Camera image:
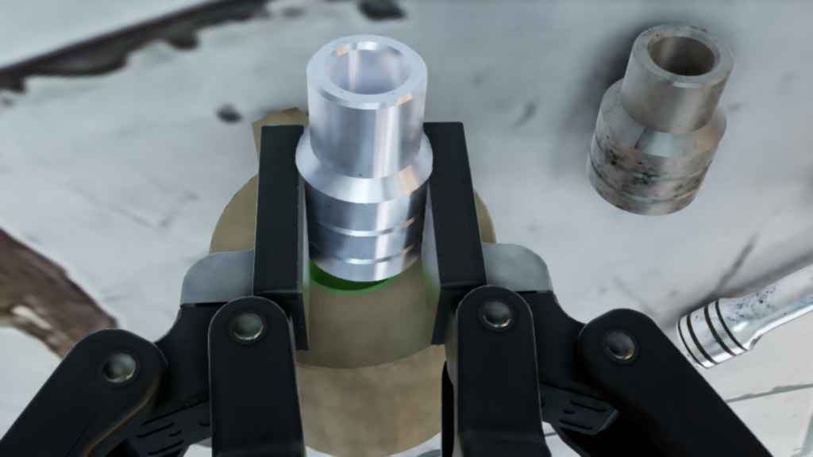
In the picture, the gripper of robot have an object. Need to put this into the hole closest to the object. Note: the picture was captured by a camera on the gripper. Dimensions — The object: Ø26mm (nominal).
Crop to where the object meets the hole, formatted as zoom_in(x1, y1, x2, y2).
zoom_in(230, 57, 630, 457)
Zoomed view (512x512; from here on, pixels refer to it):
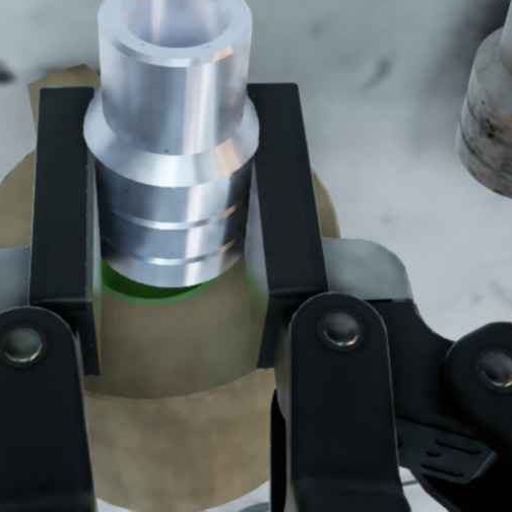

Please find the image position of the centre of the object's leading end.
(170, 226)

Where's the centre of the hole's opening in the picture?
(156, 235)

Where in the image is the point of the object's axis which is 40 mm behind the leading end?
(175, 26)

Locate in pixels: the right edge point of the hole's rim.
(231, 226)

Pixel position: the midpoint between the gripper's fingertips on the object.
(168, 125)

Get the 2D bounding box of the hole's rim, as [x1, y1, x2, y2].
[81, 177, 231, 298]

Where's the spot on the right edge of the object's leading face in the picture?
(249, 221)

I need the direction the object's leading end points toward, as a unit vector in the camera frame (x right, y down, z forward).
[-0.06, 0.66, 0.75]

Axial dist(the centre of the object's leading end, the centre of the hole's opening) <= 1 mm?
No

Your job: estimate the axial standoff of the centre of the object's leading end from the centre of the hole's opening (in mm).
12.6 mm

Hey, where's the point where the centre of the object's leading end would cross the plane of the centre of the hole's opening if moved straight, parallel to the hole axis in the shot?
(175, 270)

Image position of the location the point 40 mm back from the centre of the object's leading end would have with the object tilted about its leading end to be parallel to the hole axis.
(149, 39)

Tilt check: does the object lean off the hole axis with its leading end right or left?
Left

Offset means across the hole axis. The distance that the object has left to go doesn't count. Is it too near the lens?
Yes

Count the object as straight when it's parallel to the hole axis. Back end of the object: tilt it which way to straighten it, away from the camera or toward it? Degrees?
Toward the camera, 3.1°

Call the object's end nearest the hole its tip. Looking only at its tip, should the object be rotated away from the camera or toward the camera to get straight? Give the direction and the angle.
Away from the camera, 3.1°
